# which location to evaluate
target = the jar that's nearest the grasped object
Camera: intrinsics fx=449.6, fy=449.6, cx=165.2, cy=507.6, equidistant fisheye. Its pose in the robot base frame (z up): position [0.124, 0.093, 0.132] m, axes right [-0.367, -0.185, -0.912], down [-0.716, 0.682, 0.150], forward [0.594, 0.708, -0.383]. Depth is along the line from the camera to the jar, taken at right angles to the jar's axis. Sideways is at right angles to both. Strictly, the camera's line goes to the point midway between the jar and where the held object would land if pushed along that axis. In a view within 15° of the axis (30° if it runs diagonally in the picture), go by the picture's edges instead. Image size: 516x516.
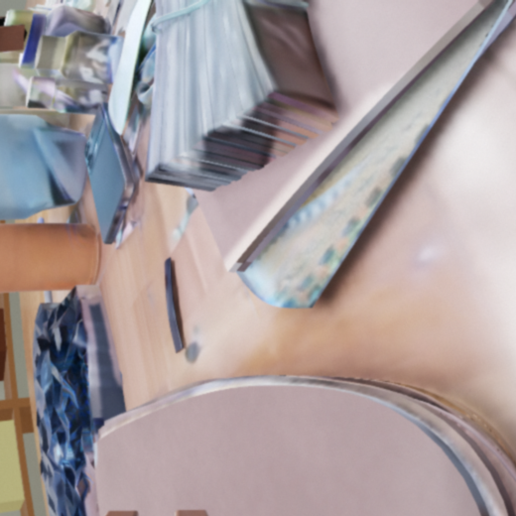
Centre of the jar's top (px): (38, 51)
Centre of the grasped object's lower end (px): (27, 31)
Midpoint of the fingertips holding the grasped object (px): (21, 31)
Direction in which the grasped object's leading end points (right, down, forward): [0.90, -0.14, 0.41]
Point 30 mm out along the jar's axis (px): (7, 50)
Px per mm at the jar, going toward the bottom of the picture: 0.9
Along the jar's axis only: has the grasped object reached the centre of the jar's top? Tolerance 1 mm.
No
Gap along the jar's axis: 13 mm
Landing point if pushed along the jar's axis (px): (41, 32)
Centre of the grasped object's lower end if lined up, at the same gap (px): (24, 51)
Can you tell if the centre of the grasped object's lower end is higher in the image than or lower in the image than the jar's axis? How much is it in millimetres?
Higher, 21 mm
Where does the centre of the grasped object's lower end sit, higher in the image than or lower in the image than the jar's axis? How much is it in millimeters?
Higher, 21 mm
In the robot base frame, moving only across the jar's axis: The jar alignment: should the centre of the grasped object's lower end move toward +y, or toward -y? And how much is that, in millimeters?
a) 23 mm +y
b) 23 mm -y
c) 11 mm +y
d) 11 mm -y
a
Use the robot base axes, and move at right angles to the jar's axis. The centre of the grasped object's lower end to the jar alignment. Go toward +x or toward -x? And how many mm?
Hard to tell from this view: somewhere between 11 mm -x and 10 mm +x. A closer look or another angle would help.
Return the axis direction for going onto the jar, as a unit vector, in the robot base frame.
[0.00, 0.00, -1.00]
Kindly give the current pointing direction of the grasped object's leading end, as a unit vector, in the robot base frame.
[0.01, 0.03, -1.00]
